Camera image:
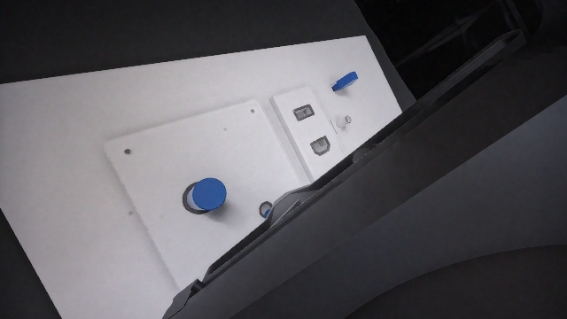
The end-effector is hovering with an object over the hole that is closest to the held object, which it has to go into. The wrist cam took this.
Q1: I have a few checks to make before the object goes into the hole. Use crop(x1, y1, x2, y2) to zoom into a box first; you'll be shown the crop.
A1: crop(200, 170, 300, 270)
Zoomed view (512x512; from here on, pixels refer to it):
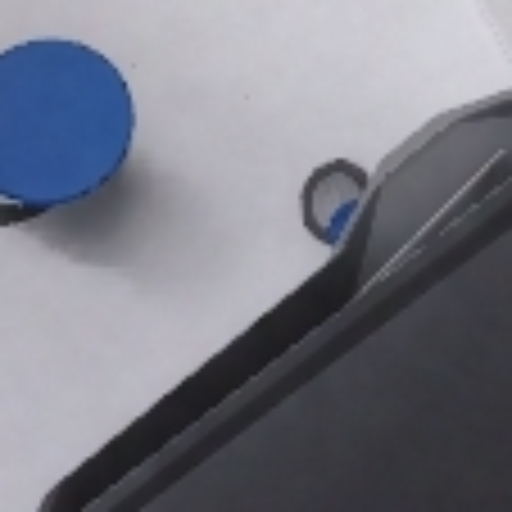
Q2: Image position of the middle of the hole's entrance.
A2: [339, 203]
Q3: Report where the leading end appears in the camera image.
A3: [351, 232]
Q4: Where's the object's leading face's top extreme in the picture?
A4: [349, 203]
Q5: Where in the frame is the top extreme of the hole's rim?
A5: [341, 173]
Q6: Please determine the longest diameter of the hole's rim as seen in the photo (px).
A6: 60
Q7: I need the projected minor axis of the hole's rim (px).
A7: 53
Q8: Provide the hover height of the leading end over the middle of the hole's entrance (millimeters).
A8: 5.1
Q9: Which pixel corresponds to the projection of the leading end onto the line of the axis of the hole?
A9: [353, 203]
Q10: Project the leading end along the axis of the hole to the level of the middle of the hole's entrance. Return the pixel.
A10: [337, 231]
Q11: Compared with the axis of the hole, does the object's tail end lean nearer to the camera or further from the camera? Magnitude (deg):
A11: Unclear from this view: probably between 11 degrees nearer and 37 degrees further. I'd look again from closer, or from another side.
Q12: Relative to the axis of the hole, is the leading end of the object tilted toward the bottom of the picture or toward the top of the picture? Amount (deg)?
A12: Hard to tell from this view: somewhere between 25 degrees up and 23 degrees down. I'd look again from closer, or from another side.
